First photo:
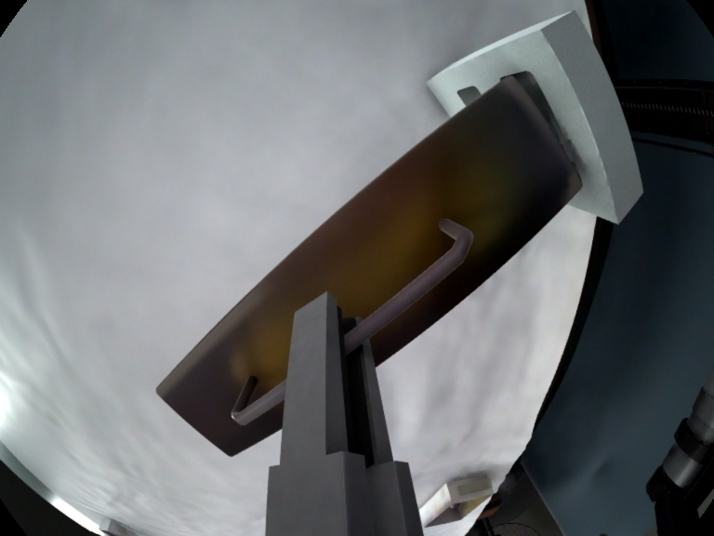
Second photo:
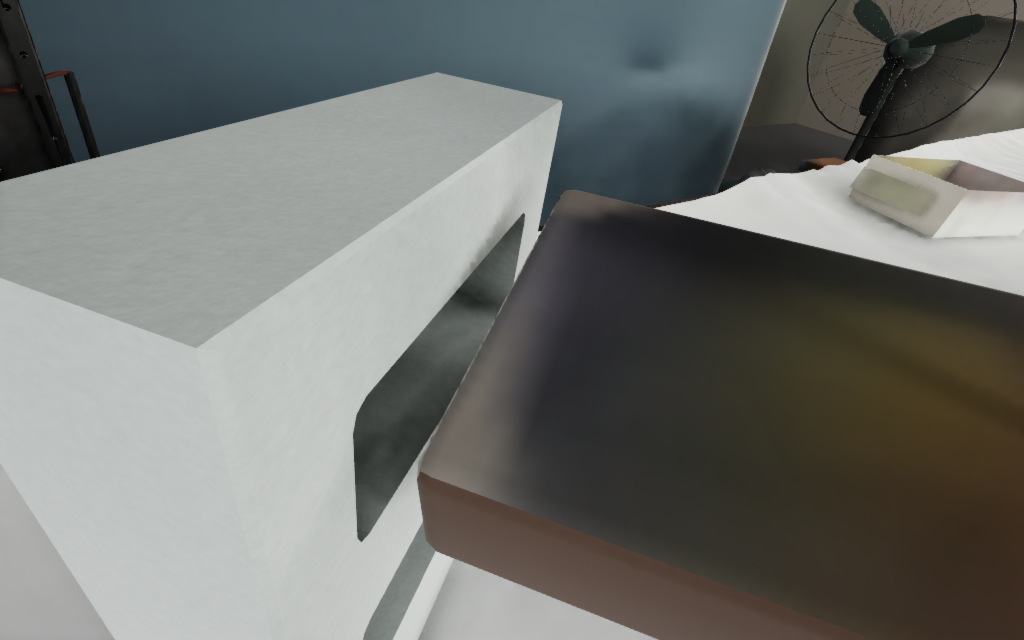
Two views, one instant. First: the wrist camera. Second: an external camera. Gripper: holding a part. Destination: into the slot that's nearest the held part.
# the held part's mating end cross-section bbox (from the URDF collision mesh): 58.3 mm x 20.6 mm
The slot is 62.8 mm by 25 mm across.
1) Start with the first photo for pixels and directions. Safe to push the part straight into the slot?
No. Turn the part 12 degrees clockwise, as seen from its tail end. Move the part 7.4 mm further from the camera. Then push it straight in.
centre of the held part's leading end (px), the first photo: [541, 133]
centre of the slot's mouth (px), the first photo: [544, 131]
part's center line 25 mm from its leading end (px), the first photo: [507, 163]
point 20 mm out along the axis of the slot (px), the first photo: [519, 153]
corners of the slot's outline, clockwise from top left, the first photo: [497, 78], [529, 69], [584, 188], [551, 179]
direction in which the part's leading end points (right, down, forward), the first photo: [0.76, -0.64, -0.15]
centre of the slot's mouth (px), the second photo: [461, 341]
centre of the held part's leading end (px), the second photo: [503, 335]
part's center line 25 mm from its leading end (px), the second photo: [671, 386]
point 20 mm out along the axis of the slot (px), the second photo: [578, 379]
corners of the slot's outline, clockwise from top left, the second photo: [526, 208], [508, 310], [357, 551], [352, 413]
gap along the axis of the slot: 7.6 mm
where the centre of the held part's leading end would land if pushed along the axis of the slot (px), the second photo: [456, 320]
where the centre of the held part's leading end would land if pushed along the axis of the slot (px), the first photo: [550, 125]
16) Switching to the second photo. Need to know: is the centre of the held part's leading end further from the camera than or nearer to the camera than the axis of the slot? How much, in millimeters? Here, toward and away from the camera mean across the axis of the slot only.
6.8 mm nearer
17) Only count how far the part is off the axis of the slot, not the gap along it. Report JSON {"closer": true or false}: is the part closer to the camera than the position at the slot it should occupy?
{"closer": true}
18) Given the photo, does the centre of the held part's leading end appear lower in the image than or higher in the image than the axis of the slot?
higher
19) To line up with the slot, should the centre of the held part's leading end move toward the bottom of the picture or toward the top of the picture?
down
